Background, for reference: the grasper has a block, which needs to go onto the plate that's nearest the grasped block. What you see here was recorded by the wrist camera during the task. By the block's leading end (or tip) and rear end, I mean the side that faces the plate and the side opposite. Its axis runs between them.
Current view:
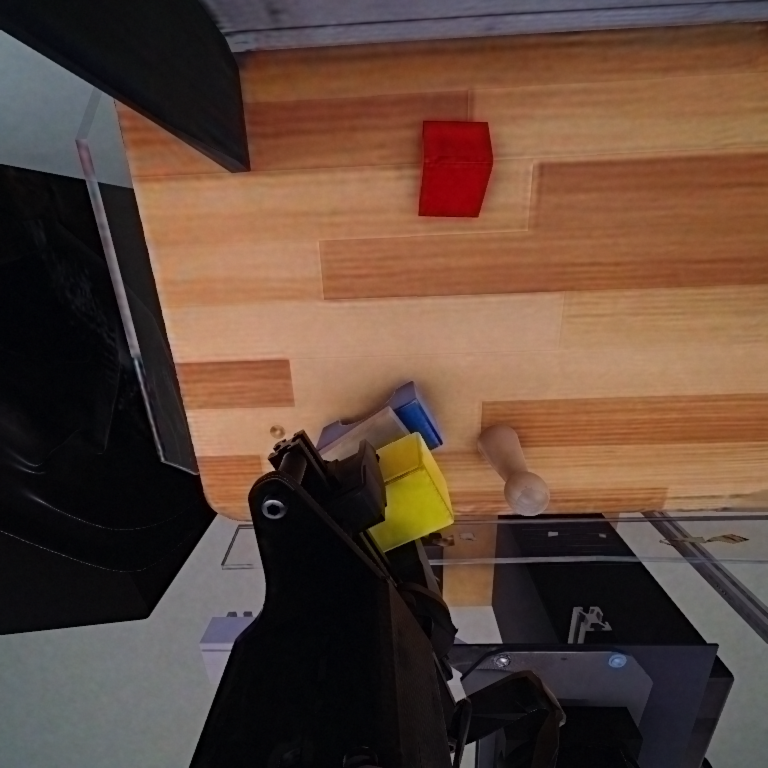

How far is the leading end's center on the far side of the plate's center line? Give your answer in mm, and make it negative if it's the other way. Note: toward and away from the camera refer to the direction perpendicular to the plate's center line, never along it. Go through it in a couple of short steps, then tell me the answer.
Leading end at (371, 483), plate at (377, 468)
Gap along the axis ≈ 18.1 mm
Pushed straight on, it lands at (373, 462)
Its miss has a component of 6.2 px to the near side
Scale that way ≈ 1.77 px/mm
Offset = 6.2 / 1.77 = 3.5 mm
Final answer: -3.5

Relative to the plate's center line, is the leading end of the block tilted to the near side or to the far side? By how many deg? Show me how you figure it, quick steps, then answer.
Leading end at (371, 483)
10 mm back along its center line: (370, 496)
If it were straight, that would be at (370, 497)
The difference has a component of 0.5 px to the near side
At about 2.0 px/mm, that's 0.5 / 2.0 = 0.2 mm
Its rear end leans asin(0.2 / 10) = 1° that way, so its leading end points to the far side
Final answer: 1° to the far side

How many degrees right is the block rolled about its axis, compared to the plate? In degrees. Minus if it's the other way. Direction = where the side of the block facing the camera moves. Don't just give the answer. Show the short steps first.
Across its leading end, its midline runs from (313, 510) to (432, 455)
Matched to the plate, that would run from (318, 516) to (427, 448)
So it's rolled about 8° right
Final answer: +8

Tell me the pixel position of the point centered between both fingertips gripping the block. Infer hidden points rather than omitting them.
(372, 493)

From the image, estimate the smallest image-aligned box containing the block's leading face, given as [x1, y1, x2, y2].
[297, 429, 446, 532]

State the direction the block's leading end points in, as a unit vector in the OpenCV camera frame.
[0.02, -0.30, 0.95]

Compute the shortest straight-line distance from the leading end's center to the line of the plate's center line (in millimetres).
4.2
